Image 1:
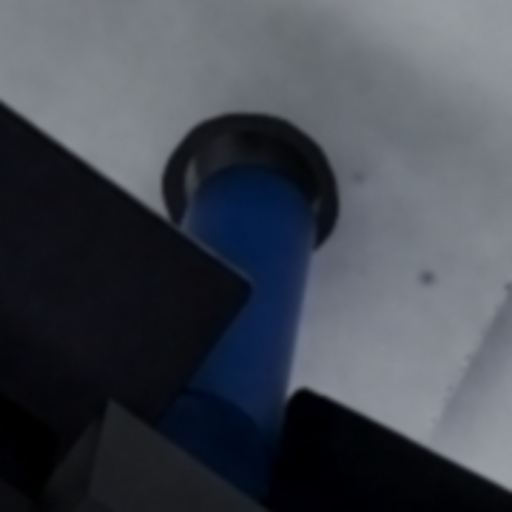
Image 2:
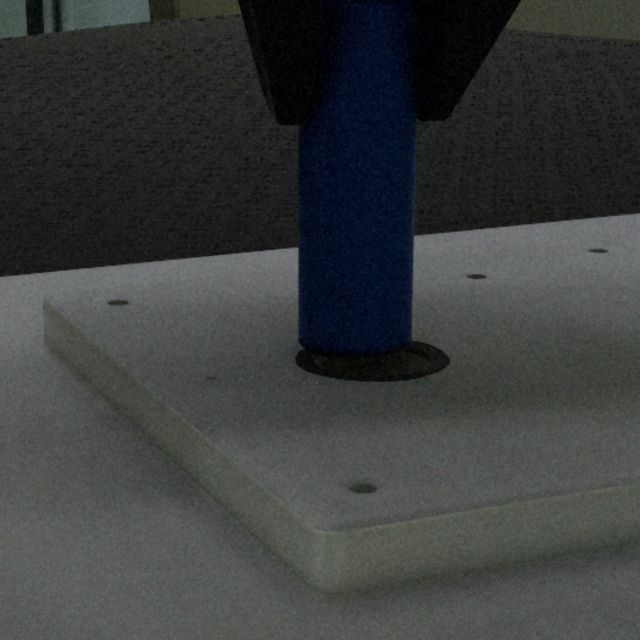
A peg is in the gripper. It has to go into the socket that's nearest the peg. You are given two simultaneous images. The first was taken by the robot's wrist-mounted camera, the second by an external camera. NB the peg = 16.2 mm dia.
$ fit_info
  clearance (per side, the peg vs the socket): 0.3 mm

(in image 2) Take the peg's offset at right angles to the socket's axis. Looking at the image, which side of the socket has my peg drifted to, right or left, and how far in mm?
Left, 2.5 mm

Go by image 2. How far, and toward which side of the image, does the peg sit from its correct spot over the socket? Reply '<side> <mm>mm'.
left 2.5mm

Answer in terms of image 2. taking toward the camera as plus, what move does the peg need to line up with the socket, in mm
+1.8 mm

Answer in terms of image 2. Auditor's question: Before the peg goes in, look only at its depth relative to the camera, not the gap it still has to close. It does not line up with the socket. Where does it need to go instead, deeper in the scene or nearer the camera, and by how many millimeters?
Nearer the camera, 1.8 mm
